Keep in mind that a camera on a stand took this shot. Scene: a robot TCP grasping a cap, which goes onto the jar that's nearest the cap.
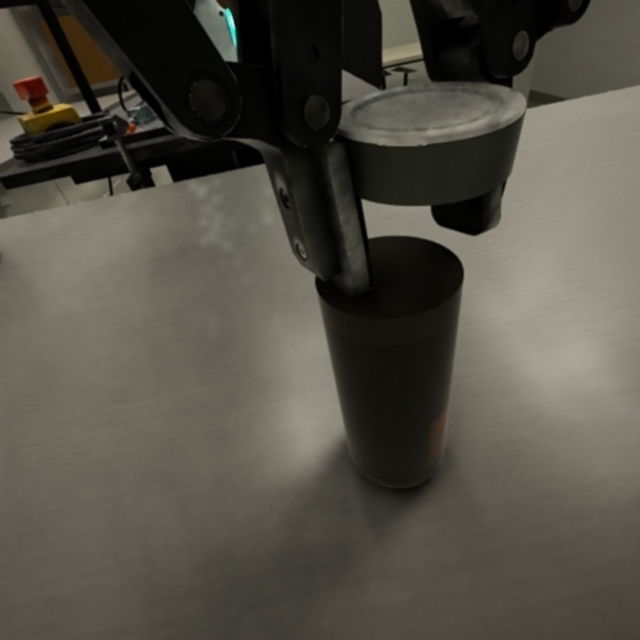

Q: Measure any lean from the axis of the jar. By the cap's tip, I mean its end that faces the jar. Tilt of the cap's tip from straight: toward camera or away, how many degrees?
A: Away, 3°
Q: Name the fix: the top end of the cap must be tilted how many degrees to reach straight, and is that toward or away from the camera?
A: 3 degrees away from the camera
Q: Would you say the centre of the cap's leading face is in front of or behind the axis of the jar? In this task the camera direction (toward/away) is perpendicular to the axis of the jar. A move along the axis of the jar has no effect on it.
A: behind
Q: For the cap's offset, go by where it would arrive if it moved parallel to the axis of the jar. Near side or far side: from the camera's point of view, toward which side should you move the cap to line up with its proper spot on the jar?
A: Near side
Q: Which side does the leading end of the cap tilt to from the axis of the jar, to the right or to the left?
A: left
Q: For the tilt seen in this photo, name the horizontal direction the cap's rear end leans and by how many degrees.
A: Right, 2°
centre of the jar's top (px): (386, 271)
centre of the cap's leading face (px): (419, 166)
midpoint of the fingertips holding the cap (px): (409, 259)
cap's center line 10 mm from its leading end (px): (422, 120)
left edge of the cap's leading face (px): (336, 172)
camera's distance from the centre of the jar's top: 10.3 cm
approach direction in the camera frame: [0.16, 0.75, 0.64]
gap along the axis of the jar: 2.5 cm
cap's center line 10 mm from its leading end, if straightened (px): (420, 120)
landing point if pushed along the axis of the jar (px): (418, 256)
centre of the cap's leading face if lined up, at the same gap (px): (381, 180)
